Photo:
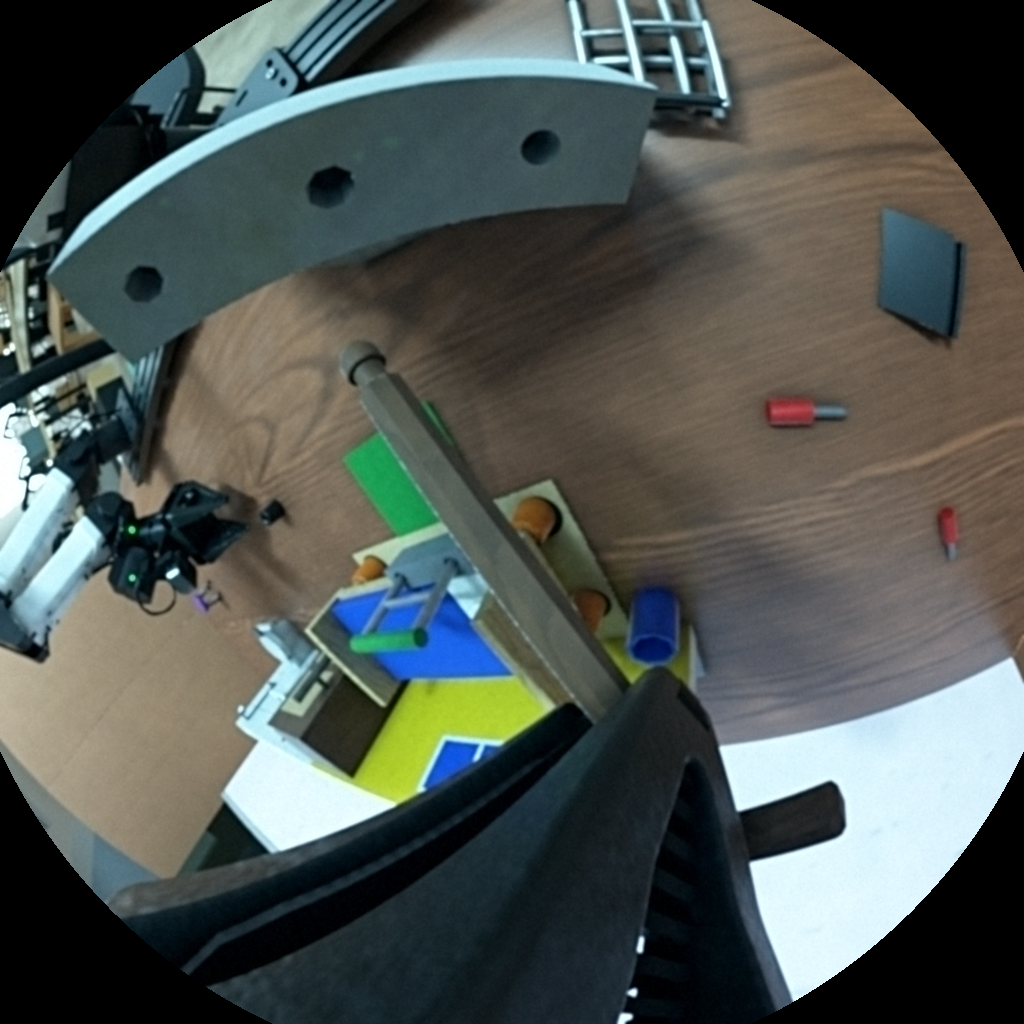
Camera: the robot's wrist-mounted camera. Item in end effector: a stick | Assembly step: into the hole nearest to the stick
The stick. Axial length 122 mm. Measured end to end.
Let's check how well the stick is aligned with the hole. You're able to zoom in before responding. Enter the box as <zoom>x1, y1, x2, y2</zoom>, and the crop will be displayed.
<zoom>140, 60, 580, 500</zoom>
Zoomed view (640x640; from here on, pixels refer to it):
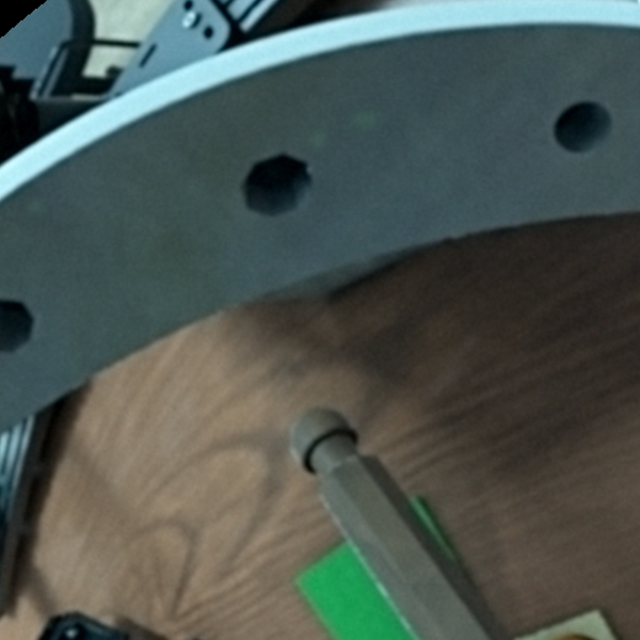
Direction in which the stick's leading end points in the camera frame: [-0.60, -0.79, 0.14]
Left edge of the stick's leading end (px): (287, 435)
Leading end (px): (311, 423)

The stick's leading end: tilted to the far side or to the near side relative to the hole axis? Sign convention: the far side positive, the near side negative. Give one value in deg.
-2

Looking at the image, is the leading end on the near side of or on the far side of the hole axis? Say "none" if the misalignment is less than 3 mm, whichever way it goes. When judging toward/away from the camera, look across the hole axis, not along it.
Far side
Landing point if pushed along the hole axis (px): (272, 214)
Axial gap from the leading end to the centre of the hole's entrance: 66 mm
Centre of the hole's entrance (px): (276, 185)
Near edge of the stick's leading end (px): (307, 405)
